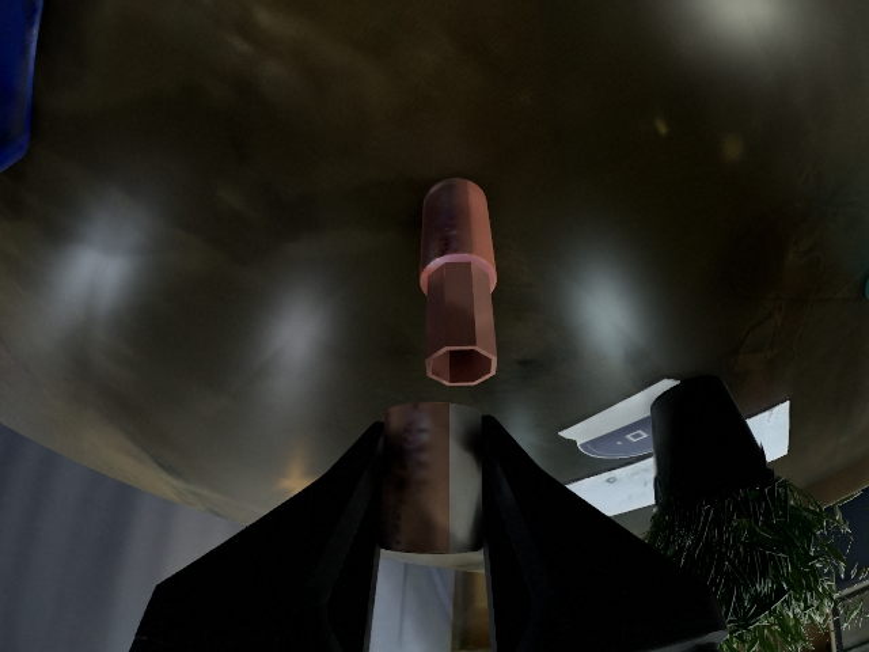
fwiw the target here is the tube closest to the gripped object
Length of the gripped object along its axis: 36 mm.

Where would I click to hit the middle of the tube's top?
(461, 367)
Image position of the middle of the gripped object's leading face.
(433, 413)
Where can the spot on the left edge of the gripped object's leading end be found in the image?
(384, 412)
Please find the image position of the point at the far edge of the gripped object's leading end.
(434, 423)
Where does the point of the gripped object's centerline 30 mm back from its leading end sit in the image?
(431, 527)
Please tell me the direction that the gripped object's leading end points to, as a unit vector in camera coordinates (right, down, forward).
[0.01, -0.91, 0.41]
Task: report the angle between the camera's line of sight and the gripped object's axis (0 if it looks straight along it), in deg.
77 degrees
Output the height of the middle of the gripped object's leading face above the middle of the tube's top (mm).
12.8 mm
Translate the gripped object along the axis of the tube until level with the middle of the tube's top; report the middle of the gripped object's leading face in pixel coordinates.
(433, 373)
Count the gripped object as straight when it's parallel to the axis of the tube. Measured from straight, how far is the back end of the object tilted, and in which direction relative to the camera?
14°, away from the camera
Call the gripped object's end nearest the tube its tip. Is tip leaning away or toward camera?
toward
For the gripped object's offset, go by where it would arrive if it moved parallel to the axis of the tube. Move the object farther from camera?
No
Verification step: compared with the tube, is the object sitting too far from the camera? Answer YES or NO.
YES
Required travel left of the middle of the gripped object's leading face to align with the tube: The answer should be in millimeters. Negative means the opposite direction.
-7.7
